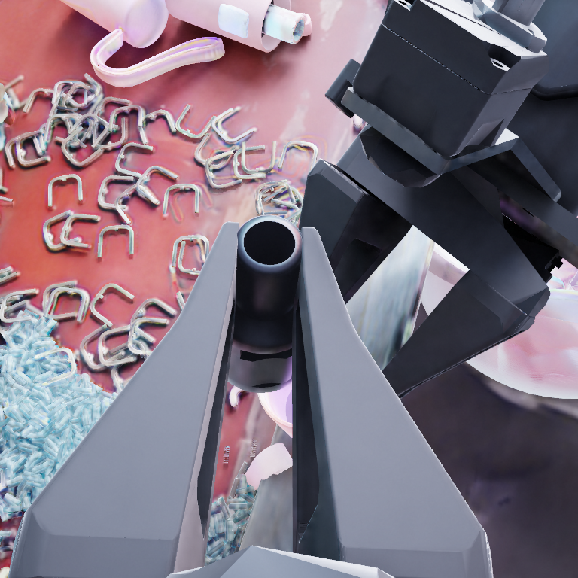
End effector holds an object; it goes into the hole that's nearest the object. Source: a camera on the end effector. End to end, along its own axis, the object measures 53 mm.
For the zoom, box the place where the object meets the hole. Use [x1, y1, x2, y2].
[70, 210, 380, 520]
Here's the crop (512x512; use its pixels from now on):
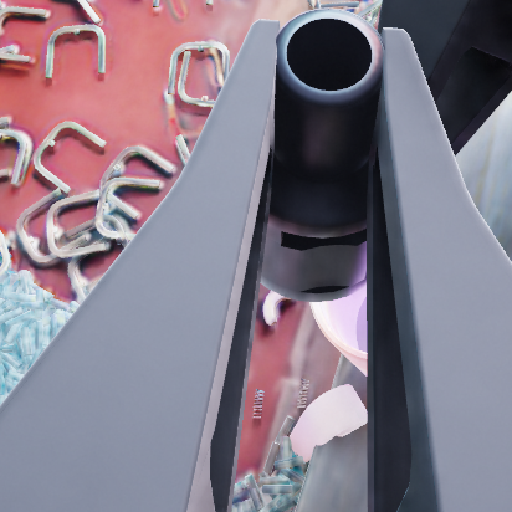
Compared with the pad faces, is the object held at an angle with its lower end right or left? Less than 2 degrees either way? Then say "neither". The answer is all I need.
neither
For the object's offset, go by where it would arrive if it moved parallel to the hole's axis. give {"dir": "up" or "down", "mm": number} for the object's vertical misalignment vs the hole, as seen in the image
{"dir": "up", "mm": 3}
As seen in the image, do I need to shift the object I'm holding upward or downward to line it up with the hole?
downward
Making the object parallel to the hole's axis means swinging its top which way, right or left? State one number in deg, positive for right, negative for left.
-11
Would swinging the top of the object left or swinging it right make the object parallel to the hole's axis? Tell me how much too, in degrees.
11 degrees left
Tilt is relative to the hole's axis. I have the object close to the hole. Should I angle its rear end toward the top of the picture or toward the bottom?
Bottom
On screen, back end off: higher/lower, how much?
Higher, 9°
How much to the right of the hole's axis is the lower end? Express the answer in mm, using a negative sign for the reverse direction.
-8
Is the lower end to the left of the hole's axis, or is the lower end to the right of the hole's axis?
Left
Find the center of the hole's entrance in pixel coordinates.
(386, 281)
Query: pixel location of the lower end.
(314, 224)
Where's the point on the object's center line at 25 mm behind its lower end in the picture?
(320, 156)
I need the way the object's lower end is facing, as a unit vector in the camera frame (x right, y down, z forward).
[-0.07, 0.47, 0.88]
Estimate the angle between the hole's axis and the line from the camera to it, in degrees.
13
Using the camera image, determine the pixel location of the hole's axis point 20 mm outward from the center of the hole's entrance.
(374, 258)
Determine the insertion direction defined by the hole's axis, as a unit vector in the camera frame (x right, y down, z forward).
[0.13, 0.33, 0.93]
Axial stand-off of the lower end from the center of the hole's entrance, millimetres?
Can't tell exactly when looking along the axis: about 16 to 38 mm. A look from the side would help.
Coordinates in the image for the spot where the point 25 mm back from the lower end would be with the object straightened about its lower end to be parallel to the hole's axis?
(285, 181)
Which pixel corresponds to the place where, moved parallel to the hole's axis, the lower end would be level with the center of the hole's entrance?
(343, 266)
